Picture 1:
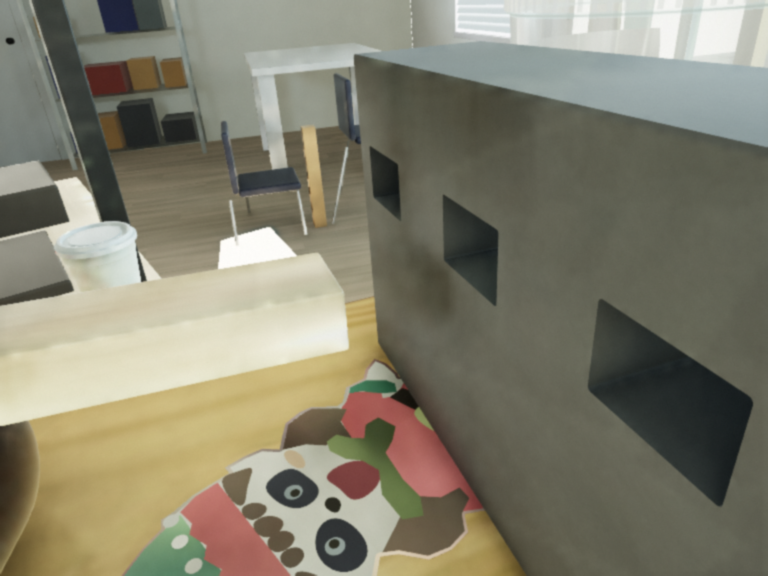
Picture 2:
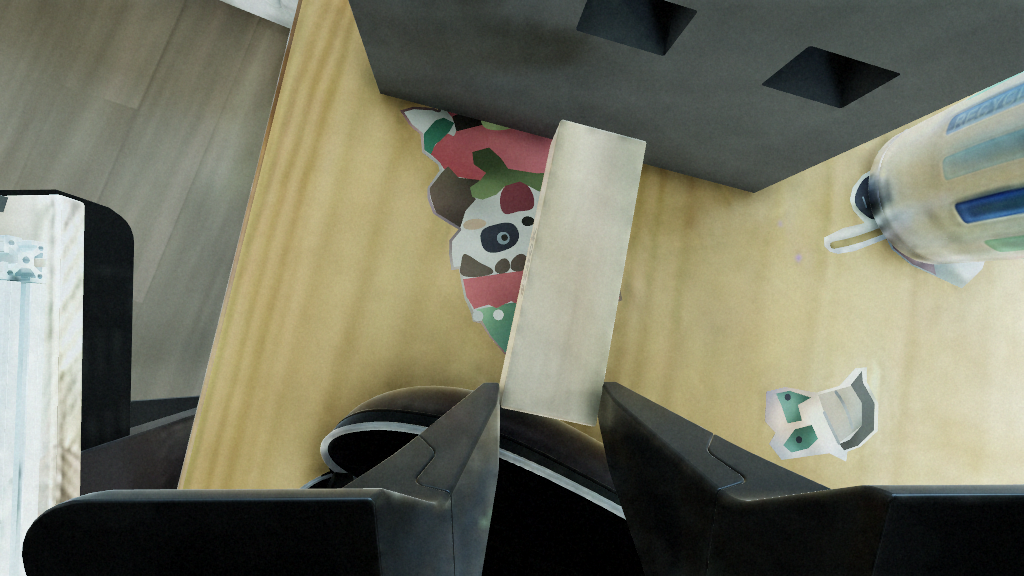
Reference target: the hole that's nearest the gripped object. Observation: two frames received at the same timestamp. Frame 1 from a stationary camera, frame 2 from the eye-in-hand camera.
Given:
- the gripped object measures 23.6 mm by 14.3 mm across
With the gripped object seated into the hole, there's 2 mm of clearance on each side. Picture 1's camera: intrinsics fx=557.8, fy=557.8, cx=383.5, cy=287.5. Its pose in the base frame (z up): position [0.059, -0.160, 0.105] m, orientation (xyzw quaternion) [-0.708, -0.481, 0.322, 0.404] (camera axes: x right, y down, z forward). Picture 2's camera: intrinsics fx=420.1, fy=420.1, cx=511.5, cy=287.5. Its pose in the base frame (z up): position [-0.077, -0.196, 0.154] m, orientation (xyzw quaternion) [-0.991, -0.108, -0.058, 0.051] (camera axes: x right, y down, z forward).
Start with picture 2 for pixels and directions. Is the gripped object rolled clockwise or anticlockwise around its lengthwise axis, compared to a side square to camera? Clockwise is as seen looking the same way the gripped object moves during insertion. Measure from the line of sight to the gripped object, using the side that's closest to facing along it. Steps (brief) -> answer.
Across its leading end, its midline runs from (555, 131) to (636, 152)
Square to the camera, that would run from (554, 136) to (639, 148)
So it's rolled about 12° clockwise
Answer: Clockwise

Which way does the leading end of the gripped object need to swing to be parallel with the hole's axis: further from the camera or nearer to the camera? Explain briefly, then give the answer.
If it were straight, the gripped object would be seen about 63° from end-on
It's seen about 61° from end-on
Its rear end leans 63 - 61 = 2° nearer to the camera, so its leading end points further from the camera
Answer: Nearer

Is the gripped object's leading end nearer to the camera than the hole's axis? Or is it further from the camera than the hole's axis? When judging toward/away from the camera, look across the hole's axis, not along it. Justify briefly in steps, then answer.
Picture 2: leading end at (596, 142), hole at (632, 21)
Picture 1: leading end at (333, 298), hole at (467, 247)
Let g be the gap along the axis, d the offset away from picture 2's camera, and s the offset to the right in picture 2
s ≈ -3.4 mm
In picture 2 it looks 28.8 mm out along the axis: 0.76 g + 0.65 d + 0.01 s = 28.8
In picture 1 it looks 5.0 mm across the axis (down is positive): 0.98 d + 0.21 s = 5.0
Solving: g = 33.0 mm, d = 5.8 mm
Answer: Further

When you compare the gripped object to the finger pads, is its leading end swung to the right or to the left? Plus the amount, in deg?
12 deg right

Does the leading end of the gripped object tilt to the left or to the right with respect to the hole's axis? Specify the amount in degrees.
0 deg

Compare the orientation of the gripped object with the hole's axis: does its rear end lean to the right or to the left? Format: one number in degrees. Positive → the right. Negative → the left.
0

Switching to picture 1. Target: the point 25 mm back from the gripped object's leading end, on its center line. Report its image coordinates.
(220, 319)

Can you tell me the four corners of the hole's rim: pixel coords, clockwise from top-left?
(442, 193), (498, 230), (496, 307), (443, 260)

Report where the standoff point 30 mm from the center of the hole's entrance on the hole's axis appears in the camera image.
(345, 273)

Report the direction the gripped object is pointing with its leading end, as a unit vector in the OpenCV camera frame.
[0.94, -0.18, 0.27]

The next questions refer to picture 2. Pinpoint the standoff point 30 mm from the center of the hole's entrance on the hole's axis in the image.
(612, 123)

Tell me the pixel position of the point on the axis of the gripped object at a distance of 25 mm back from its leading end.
(579, 226)

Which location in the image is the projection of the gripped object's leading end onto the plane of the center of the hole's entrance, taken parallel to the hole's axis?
(617, 35)

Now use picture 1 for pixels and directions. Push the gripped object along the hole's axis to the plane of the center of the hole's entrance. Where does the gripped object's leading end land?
(464, 269)

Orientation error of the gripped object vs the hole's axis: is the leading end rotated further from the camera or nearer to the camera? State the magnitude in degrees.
1 deg further

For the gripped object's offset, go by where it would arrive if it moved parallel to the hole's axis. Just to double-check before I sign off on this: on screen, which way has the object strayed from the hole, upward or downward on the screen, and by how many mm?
Downward, 4.9 mm

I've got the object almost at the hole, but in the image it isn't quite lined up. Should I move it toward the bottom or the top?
top
